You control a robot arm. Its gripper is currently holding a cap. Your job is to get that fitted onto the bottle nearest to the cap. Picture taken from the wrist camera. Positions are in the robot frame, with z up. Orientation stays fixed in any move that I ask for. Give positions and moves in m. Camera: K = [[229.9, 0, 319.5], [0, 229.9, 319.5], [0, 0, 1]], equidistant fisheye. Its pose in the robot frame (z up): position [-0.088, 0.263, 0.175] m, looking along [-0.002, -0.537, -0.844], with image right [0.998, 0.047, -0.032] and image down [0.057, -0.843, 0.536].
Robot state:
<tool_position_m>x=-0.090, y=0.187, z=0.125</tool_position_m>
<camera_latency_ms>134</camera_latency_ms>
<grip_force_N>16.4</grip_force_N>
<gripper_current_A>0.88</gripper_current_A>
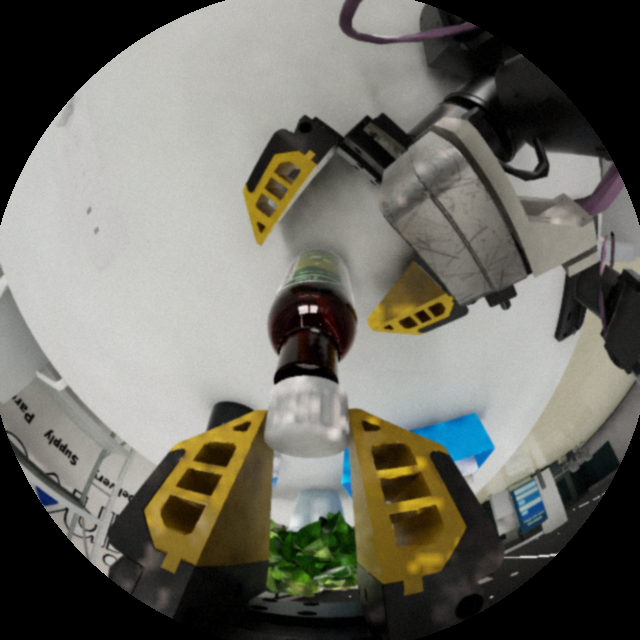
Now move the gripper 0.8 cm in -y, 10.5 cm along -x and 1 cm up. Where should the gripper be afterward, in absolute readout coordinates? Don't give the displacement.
x=-0.195, y=0.179, z=0.135
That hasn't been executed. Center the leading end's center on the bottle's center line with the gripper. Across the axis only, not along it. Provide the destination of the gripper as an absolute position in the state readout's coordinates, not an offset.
x=-0.092, y=0.190, z=0.125
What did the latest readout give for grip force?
16.4 N
